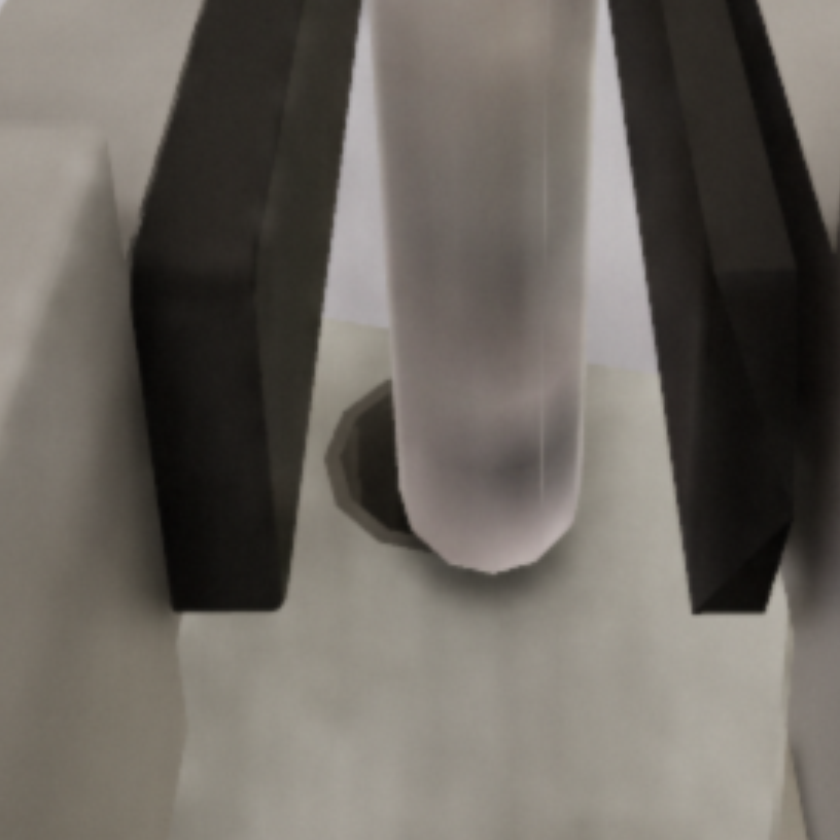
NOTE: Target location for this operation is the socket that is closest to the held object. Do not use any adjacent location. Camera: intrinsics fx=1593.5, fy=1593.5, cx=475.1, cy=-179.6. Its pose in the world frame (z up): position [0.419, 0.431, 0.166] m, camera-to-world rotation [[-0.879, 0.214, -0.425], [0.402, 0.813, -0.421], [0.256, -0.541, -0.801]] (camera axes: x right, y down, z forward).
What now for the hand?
Swing the held object's back end 7 degrees away from the camera, pivoting on its leading end. Shift the held object 3 mm left and 8 mm away from the camera. Then slide it straight in.

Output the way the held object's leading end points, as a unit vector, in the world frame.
[-0.06, 0.47, -0.88]

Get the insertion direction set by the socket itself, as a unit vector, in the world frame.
[0.00, 0.56, -0.83]

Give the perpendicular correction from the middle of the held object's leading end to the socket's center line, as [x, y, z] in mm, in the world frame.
[-0.9, -7.5, -5.0]

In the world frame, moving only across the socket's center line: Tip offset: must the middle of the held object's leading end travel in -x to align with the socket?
yes

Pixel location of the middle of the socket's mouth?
(441, 455)

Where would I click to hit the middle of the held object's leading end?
(490, 498)

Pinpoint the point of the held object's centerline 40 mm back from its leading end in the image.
(483, 33)

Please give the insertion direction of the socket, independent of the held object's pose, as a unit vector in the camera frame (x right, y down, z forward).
[0.01, 0.90, 0.43]

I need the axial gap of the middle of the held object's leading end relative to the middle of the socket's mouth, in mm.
5 mm

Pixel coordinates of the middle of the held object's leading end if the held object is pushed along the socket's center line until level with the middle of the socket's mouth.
(491, 551)

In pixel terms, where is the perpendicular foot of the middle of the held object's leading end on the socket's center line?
(440, 403)
